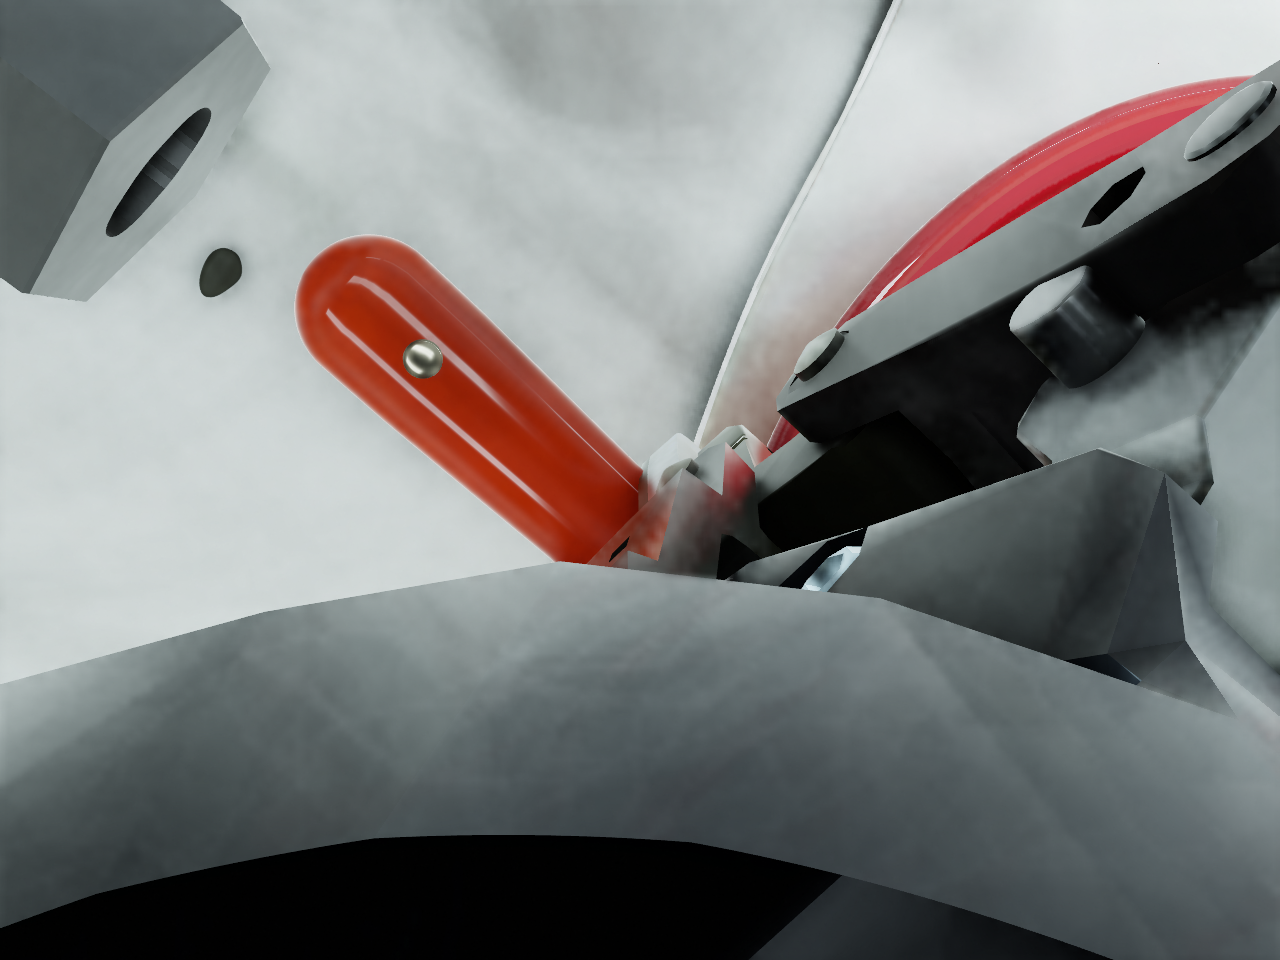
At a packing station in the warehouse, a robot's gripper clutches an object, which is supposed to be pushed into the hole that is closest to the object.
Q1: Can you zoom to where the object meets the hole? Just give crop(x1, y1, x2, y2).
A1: crop(0, 0, 780, 780)
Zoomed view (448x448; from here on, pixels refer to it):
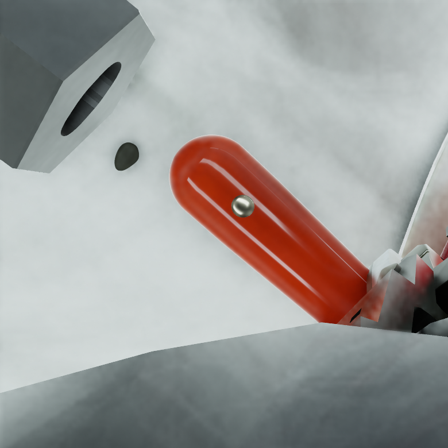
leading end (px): [180, 148]
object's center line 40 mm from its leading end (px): [323, 277]
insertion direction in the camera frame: [-0.77, -0.61, -0.19]
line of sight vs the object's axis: 88 degrees
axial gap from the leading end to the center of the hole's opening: 19 mm
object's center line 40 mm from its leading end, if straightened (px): [335, 268]
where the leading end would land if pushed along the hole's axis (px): [99, 85]
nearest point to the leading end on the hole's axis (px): [171, 161]
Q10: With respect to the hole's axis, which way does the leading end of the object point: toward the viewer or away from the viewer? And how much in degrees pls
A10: toward, 6 degrees
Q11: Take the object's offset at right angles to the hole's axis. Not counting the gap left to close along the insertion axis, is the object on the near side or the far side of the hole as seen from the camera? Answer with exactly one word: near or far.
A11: near
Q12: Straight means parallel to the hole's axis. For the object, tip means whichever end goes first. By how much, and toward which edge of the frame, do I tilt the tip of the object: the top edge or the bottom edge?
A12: 4° toward the bottom edge
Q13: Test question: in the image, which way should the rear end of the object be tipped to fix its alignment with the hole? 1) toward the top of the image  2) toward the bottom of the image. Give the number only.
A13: 1
